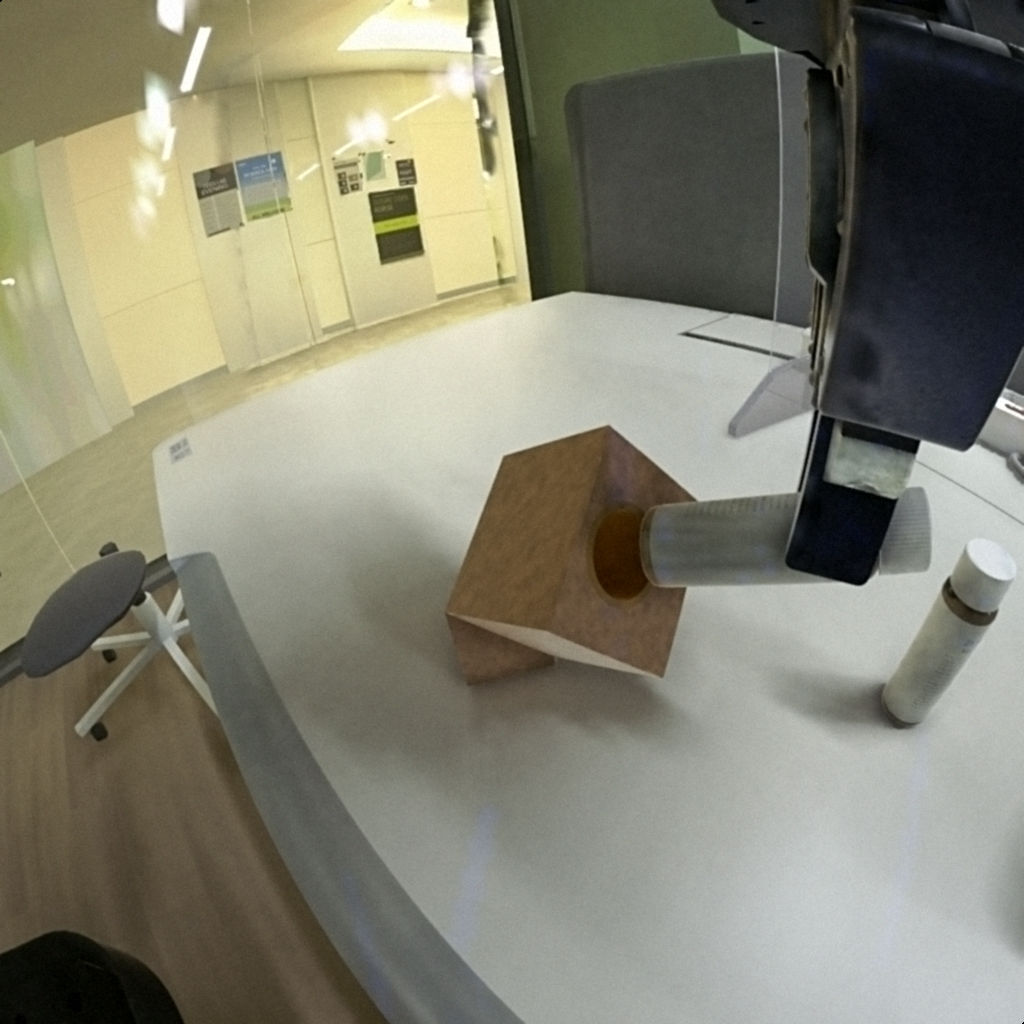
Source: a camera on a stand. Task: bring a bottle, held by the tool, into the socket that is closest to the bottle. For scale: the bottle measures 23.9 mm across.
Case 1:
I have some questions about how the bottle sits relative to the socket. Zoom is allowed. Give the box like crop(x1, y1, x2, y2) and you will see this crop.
crop(440, 330, 950, 840)
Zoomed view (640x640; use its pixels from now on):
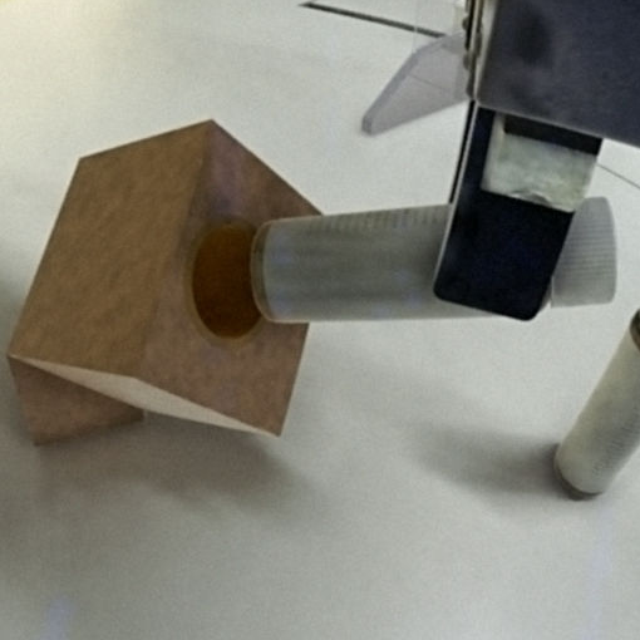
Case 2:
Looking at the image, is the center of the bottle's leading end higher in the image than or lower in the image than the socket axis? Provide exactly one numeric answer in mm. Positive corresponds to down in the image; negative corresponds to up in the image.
-2.3
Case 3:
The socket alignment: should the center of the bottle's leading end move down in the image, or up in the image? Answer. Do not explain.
down
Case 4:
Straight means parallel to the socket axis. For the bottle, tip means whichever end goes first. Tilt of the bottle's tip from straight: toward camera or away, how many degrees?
Toward, 16°
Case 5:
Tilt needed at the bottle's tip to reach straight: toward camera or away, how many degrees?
Away, 16°
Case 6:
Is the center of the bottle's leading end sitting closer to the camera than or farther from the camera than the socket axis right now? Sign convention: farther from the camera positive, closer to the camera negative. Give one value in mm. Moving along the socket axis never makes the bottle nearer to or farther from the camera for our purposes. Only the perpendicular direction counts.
5.9
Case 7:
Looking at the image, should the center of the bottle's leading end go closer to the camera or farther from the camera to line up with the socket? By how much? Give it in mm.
5.9 mm closer
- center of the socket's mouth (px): [232, 282]
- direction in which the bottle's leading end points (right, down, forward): [-0.77, 0.08, 0.63]
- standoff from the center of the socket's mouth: 6.2 mm
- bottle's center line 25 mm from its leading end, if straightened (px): [360, 267]
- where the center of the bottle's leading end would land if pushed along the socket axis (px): [248, 272]
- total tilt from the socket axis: 16°
